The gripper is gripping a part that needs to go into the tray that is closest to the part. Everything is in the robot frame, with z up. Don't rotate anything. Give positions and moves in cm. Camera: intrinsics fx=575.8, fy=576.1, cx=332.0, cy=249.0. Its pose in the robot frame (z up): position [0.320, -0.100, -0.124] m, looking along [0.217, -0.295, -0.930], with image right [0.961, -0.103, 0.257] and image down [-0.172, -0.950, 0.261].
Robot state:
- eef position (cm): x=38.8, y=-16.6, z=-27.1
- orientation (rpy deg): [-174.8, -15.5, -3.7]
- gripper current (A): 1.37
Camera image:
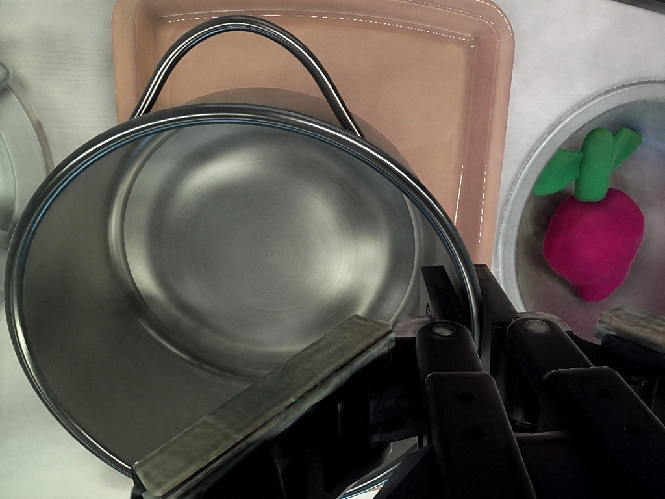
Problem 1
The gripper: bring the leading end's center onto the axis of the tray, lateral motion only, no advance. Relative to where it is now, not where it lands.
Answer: x=2.4, y=-1.8, z=0.0

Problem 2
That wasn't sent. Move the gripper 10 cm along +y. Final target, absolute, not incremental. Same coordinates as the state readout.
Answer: x=38.8, y=-6.6, z=-27.1
